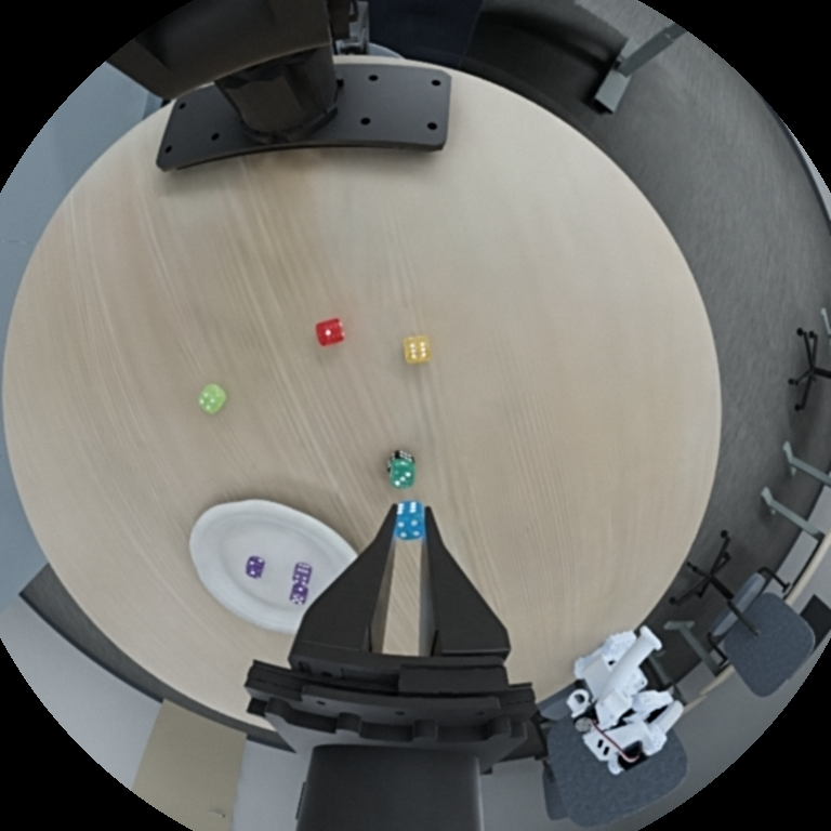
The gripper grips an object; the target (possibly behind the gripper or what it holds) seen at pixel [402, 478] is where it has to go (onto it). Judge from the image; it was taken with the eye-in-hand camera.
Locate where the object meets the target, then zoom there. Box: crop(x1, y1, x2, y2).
crop(340, 450, 450, 560)
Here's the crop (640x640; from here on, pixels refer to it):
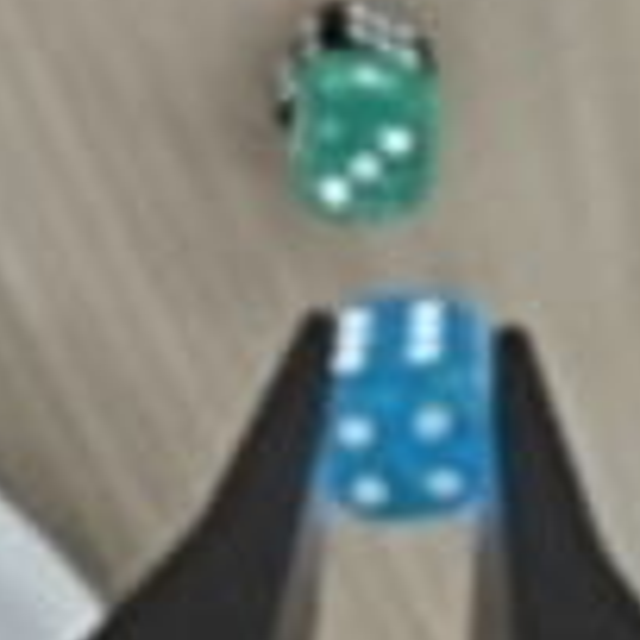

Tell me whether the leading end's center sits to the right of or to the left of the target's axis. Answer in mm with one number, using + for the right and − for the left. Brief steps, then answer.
Leading end at [407, 358], target at [365, 166]
Gap along the axis ≈ 38.8 mm
Pushed straight on, it lands at [379, 146]
Its miss has a component of 16.3 px to the right
Scale that way ≈ 9.81 px/mm
Offset = 16.3 / 9.81 = 1.7 mm
Final answer: 1.7

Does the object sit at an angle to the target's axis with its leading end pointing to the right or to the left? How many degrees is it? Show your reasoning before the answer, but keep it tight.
Leading end at [407, 358]
10 mm back along its center line: [402, 428]
If it were straight, that would be at [416, 428]
The difference has a component of 14.3 px to the left
At about 12.7 px/mm, that's 14.3 / 12.7 = 1.1 mm
Its back end leans asin(1.1 / 10) = 6° that way, so its leading end points to the right
Final answer: 6 degrees right

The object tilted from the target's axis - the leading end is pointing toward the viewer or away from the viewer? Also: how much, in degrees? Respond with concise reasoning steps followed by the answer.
If it were straight, the object would be seen about 34° from end-on
It's seen about 34° from end-on
Its back end leans 34 - 34 = 0°
Final answer: 0 degrees
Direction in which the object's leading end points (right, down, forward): [0.03, -0.29, 0.96]
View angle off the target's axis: 28 degrees
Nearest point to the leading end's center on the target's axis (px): [390, 381]
